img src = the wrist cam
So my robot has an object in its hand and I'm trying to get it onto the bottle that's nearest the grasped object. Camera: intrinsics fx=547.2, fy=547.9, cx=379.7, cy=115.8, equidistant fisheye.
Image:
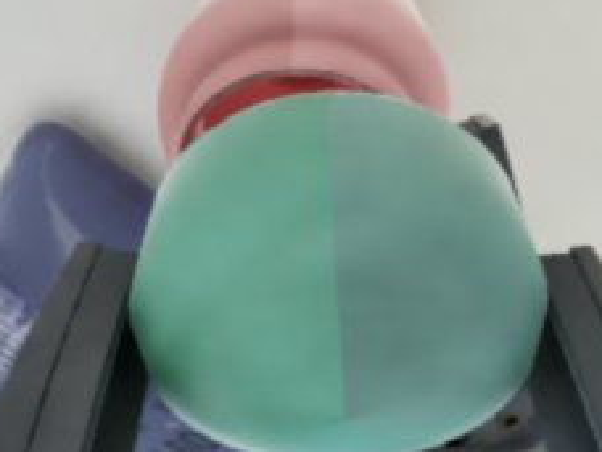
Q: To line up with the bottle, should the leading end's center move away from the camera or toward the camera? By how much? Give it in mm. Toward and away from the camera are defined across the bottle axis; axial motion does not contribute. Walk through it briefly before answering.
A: Leading end at (335, 243), bottle at (299, 176)
Gap along the axis ≈ 15.2 mm
Pushed straight on, it lands at (333, 197)
Its miss has a component of 21.0 px away from the camera
Scale that way ≈ 3.61 px/mm
Offset = 21.0 / 3.61 = 5.8 mm
So: 5.8 mm toward

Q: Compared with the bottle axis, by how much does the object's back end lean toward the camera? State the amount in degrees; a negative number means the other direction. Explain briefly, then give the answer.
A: If it were straight, the object would be seen about 42° from end-on
It's seen about 42° from end-on
Its back end leans 42 - 42 = 0°
So: 0
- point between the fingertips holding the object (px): (336, 261)
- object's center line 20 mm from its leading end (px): (339, 318)
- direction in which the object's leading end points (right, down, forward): [-0.10, -0.49, 0.87]
